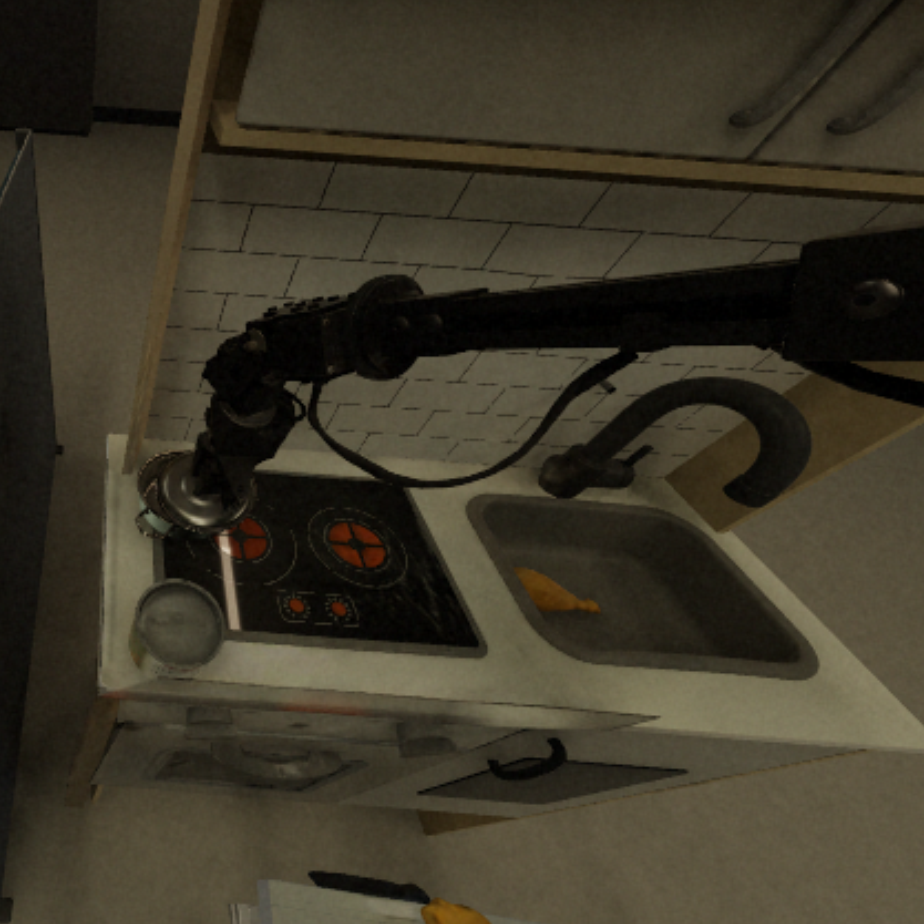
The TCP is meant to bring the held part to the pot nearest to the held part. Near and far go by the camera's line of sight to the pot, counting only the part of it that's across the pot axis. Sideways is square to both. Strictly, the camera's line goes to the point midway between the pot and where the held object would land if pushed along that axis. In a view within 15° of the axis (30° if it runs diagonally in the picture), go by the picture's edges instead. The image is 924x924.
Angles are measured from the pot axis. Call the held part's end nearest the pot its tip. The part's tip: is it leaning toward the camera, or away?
away
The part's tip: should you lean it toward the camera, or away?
toward
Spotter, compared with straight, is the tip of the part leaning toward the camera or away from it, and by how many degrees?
Away from the camera, 12°
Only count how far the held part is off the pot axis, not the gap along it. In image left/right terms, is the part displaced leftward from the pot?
No
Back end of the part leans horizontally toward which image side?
Left
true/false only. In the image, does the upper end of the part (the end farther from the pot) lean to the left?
true
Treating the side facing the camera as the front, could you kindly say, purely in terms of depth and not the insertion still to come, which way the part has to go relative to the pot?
Toward the back
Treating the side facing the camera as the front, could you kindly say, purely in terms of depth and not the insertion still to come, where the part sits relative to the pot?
In front of it
